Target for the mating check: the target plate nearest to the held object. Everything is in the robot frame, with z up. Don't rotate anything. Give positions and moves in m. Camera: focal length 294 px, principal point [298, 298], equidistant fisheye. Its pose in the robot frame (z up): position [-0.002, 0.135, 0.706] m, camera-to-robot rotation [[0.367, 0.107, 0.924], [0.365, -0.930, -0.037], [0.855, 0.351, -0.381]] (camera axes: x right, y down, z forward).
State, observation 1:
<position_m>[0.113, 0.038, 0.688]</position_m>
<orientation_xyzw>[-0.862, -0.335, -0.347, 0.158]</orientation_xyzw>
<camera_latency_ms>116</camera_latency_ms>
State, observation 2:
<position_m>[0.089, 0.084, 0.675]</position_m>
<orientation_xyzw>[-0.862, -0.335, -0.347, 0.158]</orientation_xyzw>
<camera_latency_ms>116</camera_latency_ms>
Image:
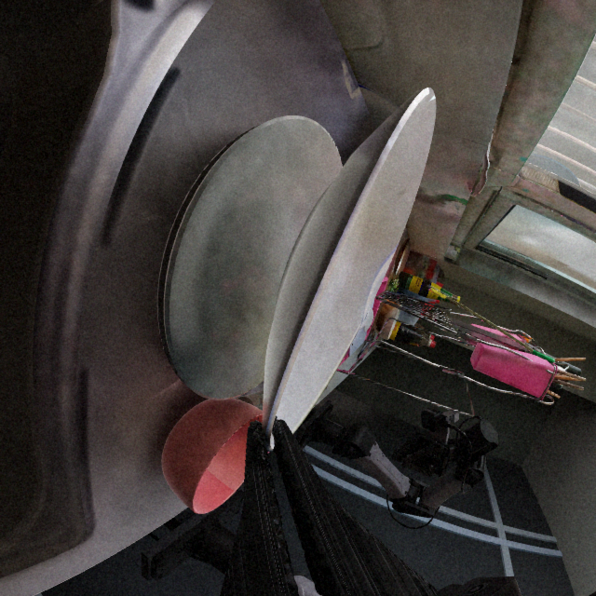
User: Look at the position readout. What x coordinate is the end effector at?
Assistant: 0.089
